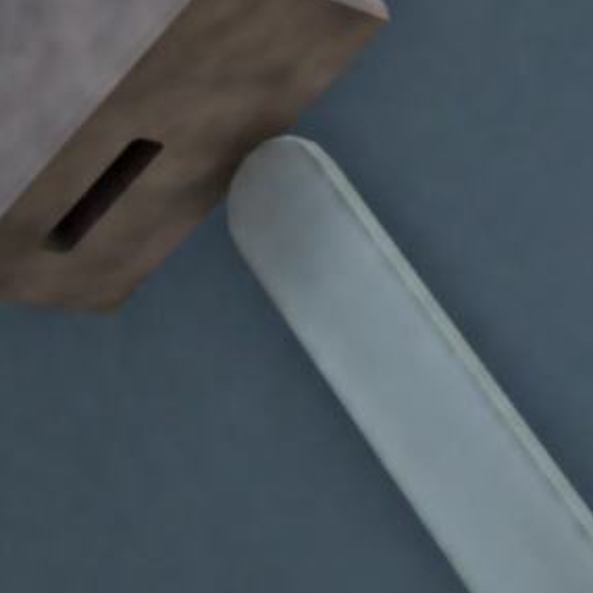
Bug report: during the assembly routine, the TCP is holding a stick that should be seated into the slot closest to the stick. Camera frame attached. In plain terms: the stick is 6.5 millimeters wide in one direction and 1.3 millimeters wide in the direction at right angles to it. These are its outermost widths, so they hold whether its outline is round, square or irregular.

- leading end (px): (251, 158)
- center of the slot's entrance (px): (100, 197)
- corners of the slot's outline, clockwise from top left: (135, 136), (167, 144), (67, 254), (34, 249)
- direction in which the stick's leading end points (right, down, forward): [-0.53, -0.72, 0.45]
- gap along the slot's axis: 0.9 mm
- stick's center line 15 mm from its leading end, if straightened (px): (425, 408)
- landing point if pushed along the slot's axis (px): (241, 144)
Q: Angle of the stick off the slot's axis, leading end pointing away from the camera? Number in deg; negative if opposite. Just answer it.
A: -1
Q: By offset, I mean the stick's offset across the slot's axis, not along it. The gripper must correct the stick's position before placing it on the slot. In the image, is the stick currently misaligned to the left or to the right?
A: To the right
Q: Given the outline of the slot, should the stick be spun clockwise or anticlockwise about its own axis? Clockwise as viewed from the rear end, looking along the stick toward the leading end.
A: clockwise
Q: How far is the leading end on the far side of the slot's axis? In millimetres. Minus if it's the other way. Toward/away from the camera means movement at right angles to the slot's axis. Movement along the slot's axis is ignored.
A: 3.1
